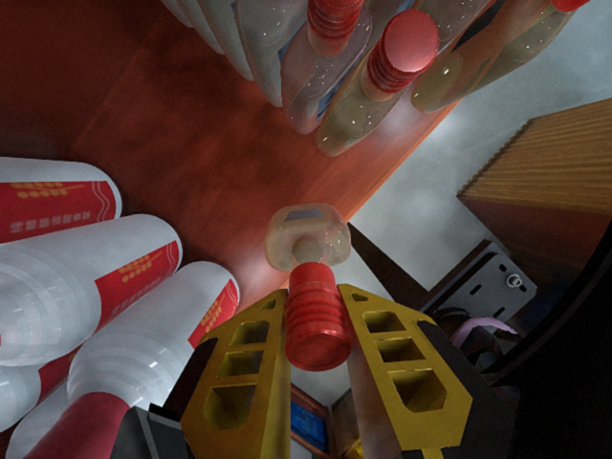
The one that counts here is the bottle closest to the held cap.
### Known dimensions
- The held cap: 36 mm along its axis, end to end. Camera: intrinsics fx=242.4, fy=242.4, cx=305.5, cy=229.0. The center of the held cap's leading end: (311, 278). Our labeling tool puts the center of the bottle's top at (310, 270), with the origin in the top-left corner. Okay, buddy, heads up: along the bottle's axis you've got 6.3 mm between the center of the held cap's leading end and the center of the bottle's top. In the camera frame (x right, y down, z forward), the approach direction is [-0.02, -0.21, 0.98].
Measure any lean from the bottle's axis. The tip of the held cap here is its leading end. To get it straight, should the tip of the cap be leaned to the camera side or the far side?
Lean it 18° to the far side.
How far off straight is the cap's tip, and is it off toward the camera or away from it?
18°, toward the camera
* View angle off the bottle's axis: 22 deg
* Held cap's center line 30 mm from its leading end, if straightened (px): (315, 315)
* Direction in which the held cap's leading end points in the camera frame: [-0.04, -0.50, 0.87]
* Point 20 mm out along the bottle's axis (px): (312, 288)
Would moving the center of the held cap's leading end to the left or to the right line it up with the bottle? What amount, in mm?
Left, 0.1 mm
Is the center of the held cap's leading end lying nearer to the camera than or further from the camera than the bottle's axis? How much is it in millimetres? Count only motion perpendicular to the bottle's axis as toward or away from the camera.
Further, 1.9 mm
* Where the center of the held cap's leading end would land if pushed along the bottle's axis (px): (311, 273)
